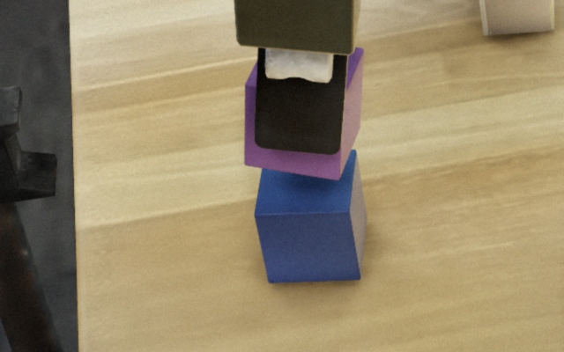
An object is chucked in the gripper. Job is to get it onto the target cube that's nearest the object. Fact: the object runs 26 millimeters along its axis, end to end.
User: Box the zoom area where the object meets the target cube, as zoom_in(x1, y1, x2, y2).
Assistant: zoom_in(220, 70, 420, 270)
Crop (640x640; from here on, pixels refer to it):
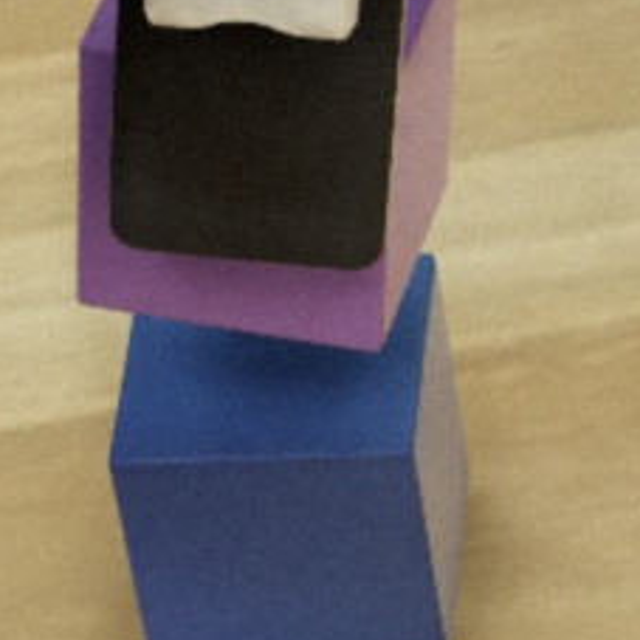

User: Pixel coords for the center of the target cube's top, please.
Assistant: (273, 354)

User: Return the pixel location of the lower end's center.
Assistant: (264, 246)

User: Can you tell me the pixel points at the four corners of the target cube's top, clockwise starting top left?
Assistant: (138, 261), (437, 248), (413, 451), (103, 463)

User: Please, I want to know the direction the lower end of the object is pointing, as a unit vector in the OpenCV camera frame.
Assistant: [-0.02, 0.82, 0.58]

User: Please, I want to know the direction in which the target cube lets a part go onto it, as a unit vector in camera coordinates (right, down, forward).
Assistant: [0.15, 0.76, 0.64]

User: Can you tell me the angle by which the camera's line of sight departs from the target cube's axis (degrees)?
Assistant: 50

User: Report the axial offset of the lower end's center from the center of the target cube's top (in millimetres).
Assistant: 11.6

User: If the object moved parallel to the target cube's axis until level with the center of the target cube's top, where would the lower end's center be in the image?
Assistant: (283, 352)

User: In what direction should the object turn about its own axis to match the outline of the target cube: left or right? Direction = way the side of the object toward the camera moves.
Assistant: Right

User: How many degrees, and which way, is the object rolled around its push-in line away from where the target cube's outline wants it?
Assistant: 8° clockwise.

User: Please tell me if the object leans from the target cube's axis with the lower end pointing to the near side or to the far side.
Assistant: Near side

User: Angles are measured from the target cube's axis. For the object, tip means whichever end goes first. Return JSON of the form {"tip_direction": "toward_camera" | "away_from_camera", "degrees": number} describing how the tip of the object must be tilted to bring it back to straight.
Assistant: {"tip_direction": "away_from_camera", "degrees": 4}

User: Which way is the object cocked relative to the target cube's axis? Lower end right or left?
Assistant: Left

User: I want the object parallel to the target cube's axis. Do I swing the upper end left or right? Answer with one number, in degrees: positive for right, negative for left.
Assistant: -10

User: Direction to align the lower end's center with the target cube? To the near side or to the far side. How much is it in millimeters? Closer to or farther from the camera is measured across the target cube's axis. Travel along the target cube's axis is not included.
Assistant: 0.0 mm
